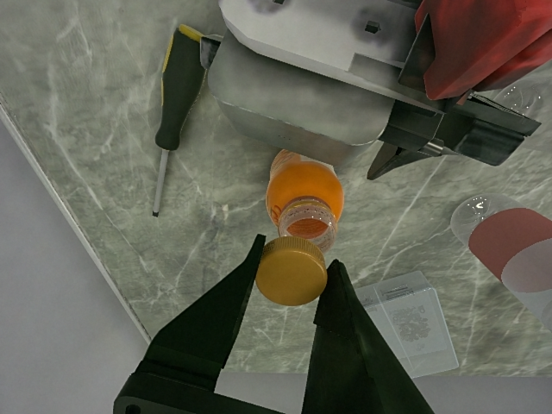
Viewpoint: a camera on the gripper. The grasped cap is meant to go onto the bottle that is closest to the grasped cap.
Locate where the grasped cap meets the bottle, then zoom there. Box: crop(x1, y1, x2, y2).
crop(200, 160, 360, 320)
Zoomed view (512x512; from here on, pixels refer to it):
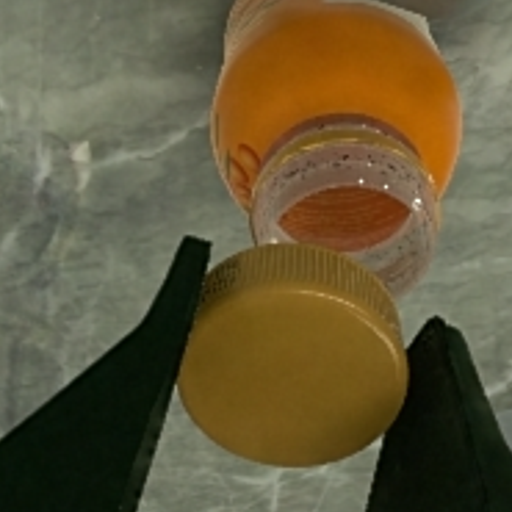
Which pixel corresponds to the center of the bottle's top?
[347, 251]
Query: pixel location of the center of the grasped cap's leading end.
[290, 336]
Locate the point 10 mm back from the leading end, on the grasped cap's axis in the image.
[290, 373]
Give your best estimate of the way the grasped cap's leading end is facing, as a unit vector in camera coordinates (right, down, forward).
[0.07, -0.40, 0.91]
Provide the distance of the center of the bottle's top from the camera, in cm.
15.3 cm
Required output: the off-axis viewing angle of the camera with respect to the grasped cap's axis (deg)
38
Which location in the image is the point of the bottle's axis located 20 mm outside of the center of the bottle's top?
[354, 321]
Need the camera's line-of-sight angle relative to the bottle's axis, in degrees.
38
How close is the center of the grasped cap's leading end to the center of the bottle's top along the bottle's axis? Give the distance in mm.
18.2 mm
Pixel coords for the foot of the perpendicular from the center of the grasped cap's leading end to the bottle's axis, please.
[353, 314]
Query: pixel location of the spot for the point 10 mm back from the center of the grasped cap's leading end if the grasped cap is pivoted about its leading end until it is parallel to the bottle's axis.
[290, 378]
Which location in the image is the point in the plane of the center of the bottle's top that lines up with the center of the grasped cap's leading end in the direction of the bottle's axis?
[290, 272]
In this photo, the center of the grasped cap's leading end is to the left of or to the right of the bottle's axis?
Left
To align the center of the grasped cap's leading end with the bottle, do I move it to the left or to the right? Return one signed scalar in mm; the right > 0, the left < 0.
+11.6
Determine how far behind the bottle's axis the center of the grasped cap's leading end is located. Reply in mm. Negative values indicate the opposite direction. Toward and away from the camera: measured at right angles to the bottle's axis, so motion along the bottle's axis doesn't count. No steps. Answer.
+4.9
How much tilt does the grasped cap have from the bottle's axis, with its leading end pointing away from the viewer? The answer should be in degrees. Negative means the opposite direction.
+7
